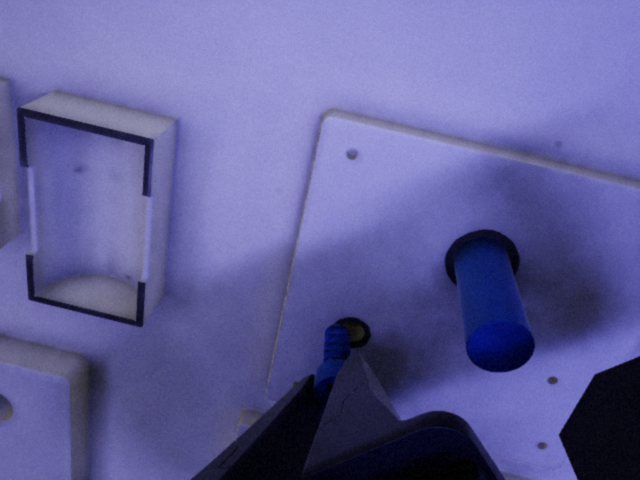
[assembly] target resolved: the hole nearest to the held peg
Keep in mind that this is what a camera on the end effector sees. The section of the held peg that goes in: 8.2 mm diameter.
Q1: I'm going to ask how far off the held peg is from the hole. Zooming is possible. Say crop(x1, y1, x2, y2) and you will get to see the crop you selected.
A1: crop(300, 300, 400, 400)
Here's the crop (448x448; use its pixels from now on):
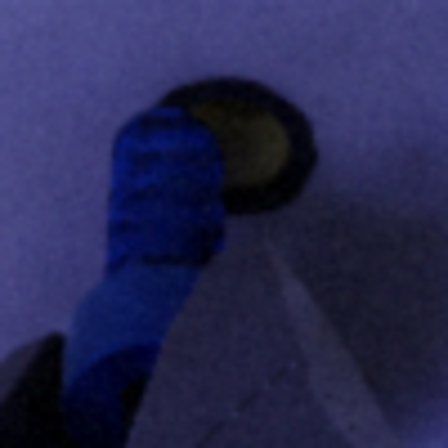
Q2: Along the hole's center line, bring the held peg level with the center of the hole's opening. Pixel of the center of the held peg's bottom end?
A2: (172, 126)
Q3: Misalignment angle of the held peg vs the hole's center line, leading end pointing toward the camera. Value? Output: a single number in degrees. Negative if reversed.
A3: -2
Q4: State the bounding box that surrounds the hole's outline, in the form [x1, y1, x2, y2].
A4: [172, 98, 288, 194]
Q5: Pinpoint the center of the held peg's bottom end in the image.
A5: (167, 153)
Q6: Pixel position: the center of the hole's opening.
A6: (230, 147)
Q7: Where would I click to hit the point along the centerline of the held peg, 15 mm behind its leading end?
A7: (164, 285)
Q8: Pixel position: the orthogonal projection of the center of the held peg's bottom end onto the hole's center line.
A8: (227, 175)
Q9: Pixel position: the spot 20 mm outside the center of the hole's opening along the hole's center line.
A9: (206, 326)
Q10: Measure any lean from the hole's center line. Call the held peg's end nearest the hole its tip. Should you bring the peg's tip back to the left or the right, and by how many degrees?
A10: The right, 5°
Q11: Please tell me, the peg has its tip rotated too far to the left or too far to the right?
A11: Too far to the left.
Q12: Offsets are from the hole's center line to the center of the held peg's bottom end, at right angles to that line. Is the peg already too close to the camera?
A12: Yes
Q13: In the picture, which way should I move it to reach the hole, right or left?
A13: right
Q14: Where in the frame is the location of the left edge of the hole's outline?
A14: (172, 137)
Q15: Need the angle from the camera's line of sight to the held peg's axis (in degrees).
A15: 36 degrees
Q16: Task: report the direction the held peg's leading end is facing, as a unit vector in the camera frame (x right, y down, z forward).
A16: [0.04, -0.46, 0.89]
